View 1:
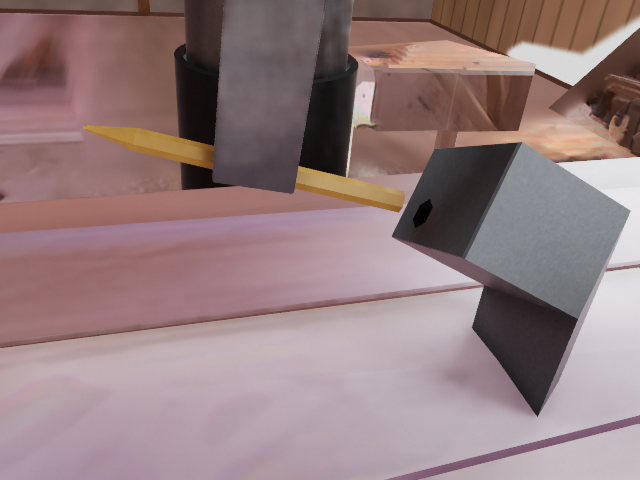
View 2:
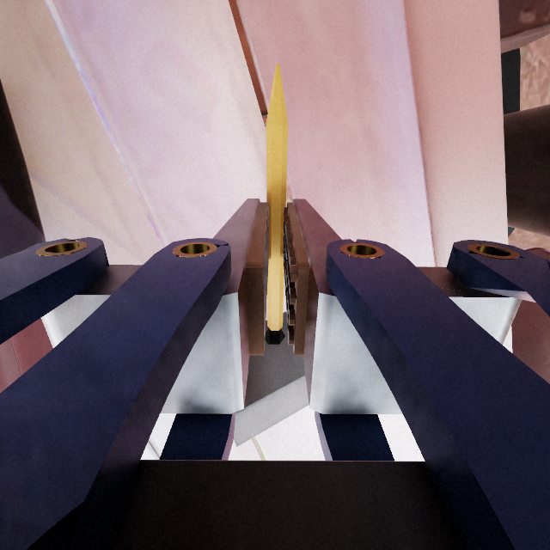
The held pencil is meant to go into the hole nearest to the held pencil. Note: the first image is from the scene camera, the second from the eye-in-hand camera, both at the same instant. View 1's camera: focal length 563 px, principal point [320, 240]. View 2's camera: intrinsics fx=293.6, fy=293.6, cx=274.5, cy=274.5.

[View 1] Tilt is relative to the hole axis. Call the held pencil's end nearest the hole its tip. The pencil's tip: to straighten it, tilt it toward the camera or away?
Away, by 6.4°.
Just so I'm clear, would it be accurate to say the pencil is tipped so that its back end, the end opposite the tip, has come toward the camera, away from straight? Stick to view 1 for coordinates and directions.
No
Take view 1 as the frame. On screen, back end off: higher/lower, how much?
Lower, 14.9°
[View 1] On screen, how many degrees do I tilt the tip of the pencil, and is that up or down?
14.9°, down
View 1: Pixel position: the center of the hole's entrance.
[422, 213]
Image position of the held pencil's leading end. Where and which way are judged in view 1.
[401, 201]
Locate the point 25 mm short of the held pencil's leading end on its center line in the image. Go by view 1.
[318, 182]
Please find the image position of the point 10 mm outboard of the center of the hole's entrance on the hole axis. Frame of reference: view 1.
[394, 198]
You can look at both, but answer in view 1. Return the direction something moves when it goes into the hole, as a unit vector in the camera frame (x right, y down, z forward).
[0.86, 0.43, 0.29]
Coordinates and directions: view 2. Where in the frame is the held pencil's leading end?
[275, 326]
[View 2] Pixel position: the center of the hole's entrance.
[274, 335]
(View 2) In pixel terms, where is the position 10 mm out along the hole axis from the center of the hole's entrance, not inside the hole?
[274, 322]
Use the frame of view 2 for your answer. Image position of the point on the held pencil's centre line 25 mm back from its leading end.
[275, 275]
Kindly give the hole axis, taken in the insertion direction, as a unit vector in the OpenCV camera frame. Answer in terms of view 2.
[0.01, 0.69, 0.73]
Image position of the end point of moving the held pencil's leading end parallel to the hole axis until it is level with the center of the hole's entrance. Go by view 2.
[275, 335]
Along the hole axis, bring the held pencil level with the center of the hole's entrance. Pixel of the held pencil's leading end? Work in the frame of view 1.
[421, 213]
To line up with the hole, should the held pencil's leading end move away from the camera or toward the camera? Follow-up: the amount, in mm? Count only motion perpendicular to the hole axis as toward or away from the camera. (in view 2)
0.1 mm toward
